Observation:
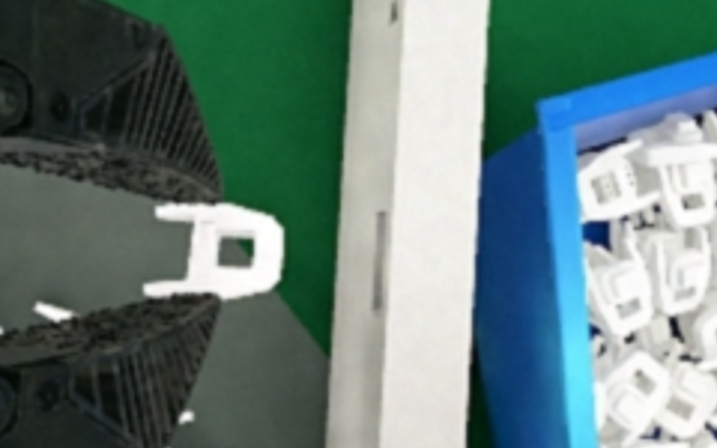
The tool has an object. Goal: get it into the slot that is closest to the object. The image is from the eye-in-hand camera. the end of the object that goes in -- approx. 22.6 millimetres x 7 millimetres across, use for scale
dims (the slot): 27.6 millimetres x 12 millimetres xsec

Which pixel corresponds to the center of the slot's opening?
(379, 263)
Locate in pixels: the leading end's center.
(280, 253)
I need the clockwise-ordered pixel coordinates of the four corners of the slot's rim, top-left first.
(377, 211), (386, 211), (380, 317), (371, 313)
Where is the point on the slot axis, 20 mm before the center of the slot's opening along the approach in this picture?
(301, 260)
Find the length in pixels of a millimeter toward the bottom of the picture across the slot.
3.8
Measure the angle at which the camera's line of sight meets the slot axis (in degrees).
78.2
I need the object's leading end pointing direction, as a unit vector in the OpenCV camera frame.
[0.99, 0.05, 0.15]
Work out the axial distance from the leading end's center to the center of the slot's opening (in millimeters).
26
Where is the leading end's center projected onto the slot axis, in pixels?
(276, 259)
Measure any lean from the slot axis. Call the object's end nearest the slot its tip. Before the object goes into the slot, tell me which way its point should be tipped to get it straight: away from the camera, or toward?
Away
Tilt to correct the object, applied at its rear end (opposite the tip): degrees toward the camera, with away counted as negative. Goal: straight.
13.2°
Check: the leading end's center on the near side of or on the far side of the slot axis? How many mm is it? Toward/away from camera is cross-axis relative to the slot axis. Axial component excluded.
Unclear from this view: probably between 14 mm to the near side and 2 mm to the far side. A closer look or another angle would help.
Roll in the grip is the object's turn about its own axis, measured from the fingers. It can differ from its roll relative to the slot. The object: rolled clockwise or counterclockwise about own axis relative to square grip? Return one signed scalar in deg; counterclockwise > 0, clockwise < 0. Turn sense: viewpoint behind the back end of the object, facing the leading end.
15.9
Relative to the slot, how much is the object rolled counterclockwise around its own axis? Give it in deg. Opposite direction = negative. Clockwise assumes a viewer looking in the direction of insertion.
17.0
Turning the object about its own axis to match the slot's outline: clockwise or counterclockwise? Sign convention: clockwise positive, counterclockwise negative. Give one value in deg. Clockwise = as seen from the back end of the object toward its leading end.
17.0
